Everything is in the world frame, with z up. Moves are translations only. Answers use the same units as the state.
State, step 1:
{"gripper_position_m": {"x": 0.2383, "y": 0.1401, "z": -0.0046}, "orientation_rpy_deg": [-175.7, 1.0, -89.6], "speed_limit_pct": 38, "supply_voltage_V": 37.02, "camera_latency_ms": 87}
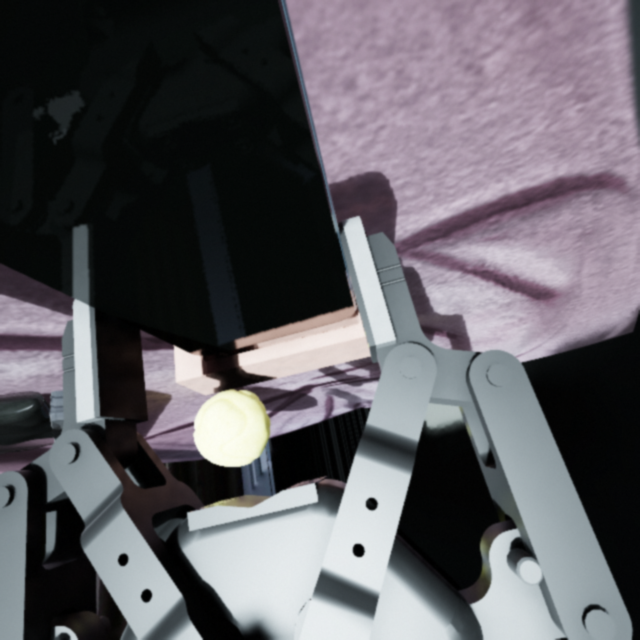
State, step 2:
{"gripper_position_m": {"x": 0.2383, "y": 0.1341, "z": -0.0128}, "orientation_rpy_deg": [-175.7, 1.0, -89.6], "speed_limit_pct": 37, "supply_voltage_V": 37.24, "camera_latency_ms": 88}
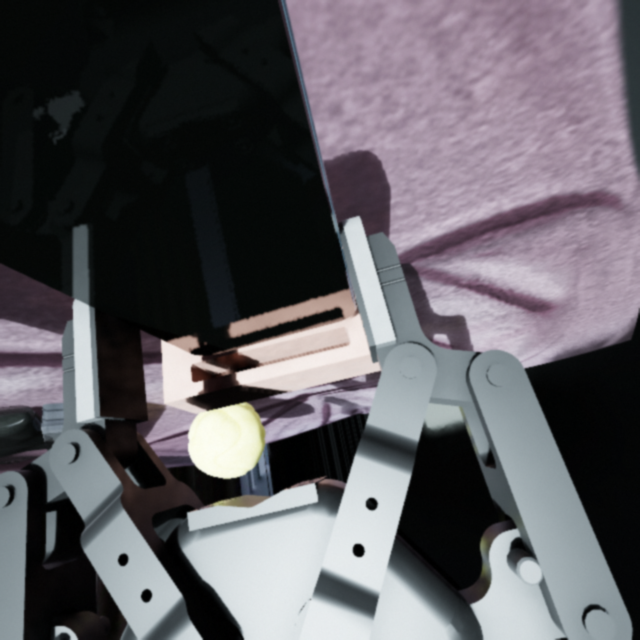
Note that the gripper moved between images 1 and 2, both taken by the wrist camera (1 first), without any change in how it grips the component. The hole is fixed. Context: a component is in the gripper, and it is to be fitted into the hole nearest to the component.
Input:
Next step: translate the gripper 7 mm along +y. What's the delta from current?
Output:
{"x": 0.0000, "y": 0.0070, "z": 0.0000}
